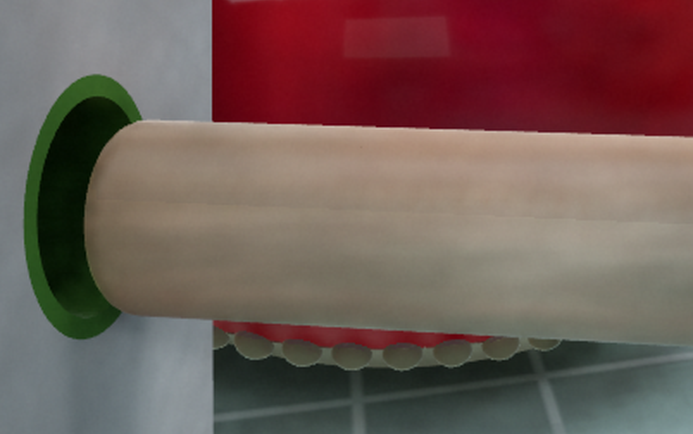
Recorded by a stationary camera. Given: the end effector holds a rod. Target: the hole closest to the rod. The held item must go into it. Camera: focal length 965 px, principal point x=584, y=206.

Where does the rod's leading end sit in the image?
x=122, y=216

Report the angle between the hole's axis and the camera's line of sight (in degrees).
65 degrees

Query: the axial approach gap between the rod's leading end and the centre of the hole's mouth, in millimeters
1.5 mm

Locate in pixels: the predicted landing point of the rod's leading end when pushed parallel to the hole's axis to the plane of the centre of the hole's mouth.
x=110, y=216

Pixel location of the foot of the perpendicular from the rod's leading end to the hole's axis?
x=109, y=207

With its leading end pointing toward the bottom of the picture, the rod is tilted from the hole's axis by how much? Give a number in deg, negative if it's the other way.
1

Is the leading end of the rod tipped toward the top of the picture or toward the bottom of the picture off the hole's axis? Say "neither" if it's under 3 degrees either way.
neither

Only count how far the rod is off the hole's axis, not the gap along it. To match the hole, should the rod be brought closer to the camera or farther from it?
Closer
